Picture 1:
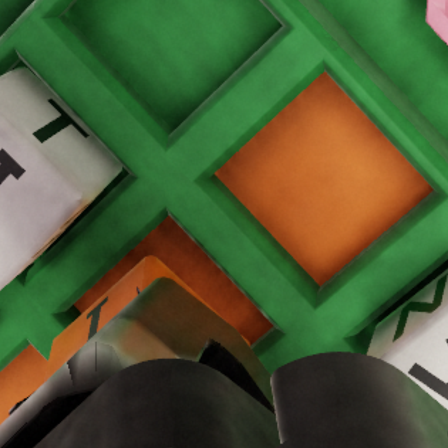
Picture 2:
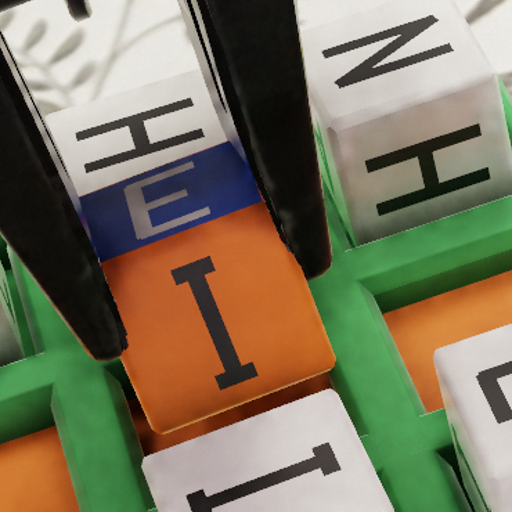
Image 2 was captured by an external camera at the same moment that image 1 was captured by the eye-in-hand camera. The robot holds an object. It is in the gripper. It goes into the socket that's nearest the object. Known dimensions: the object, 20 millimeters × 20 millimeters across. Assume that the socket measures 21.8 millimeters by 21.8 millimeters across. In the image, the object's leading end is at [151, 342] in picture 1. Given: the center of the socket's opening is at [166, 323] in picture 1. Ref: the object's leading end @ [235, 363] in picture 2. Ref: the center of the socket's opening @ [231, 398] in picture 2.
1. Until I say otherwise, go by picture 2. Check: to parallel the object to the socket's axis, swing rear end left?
no
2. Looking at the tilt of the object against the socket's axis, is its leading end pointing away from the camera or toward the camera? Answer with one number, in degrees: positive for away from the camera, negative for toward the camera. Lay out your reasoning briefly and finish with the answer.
Leading end at [235, 363]
20 mm back along its center line: [167, 199]
If it were straight, that would be at [186, 218]
The difference has a component of 28.8 px away from the camera
At about 6.07 px/mm, that's 28.8 / 6.07 = 4.7 mm
Its rear end leans asin(4.7 / 20) = 14° that way, so its leading end points toward the camera
=> -14
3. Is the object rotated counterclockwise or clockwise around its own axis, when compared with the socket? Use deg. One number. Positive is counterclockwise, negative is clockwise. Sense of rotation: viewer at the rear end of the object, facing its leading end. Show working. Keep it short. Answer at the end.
Across its leading end, its midline runs from [145, 397] to [324, 329]
Matched to the socket, that would run from [146, 398] to [323, 328]
So it's rolled about 1° clockwise
=> -1
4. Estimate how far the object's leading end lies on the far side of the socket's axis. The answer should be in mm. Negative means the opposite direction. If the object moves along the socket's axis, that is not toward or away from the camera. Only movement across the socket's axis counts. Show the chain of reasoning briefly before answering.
Picture 2: leading end at [235, 363], socket at [231, 398]
Picture 1: leading end at [151, 342], socket at [166, 323]
Let g be the gap along the axis, d the offset away from picture 2's camera, and s the offset to the right in picture 2
s ≈ 1.5 mm
In picture 2 it looks 3.4 mm out along the axis: 0.75 g + 0.66 d = 3.4
In picture 1 it looks -0.1 mm across the axis (right is positive): 0.98 d - 0.21 s = -0.1
Solving: g = 4.3 mm, d = 0.2 mm
=> 0.2
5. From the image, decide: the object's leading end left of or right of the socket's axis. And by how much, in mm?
right, 1.5 mm
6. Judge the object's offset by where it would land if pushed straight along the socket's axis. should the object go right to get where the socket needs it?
no
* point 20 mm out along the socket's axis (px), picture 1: [127, 376]
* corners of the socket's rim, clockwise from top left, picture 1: [53, 314], [165, 209], [282, 333], [166, 431]
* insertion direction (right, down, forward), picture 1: [0.22, -0.33, 0.92]
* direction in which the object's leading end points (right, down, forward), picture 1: [0.01, -0.46, 0.89]
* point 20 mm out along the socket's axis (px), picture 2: [183, 256]
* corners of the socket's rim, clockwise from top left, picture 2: [104, 366], [308, 297], [365, 432], [148, 507]
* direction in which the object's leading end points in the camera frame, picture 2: [0.28, 0.80, 0.53]
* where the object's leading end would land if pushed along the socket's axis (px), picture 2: [244, 392]
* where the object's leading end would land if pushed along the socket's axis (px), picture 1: [159, 331]
